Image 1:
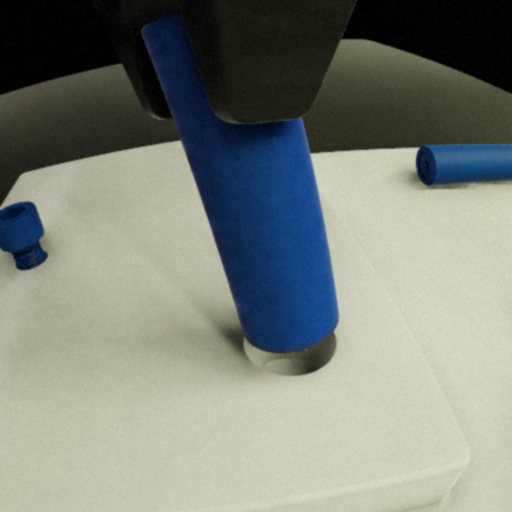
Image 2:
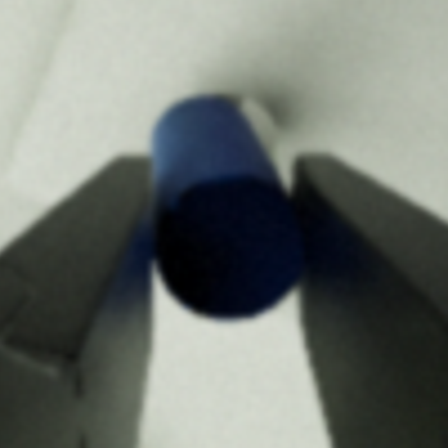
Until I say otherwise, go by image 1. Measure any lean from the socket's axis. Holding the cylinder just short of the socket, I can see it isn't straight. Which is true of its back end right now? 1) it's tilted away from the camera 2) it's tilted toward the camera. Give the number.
1

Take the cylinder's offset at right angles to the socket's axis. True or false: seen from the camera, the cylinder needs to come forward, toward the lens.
False

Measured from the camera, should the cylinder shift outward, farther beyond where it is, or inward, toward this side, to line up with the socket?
Outward

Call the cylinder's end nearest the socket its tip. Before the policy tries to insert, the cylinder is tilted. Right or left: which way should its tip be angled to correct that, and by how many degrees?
Left, 11 degrees

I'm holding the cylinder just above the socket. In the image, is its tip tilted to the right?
Yes

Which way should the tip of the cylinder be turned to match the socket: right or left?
Left
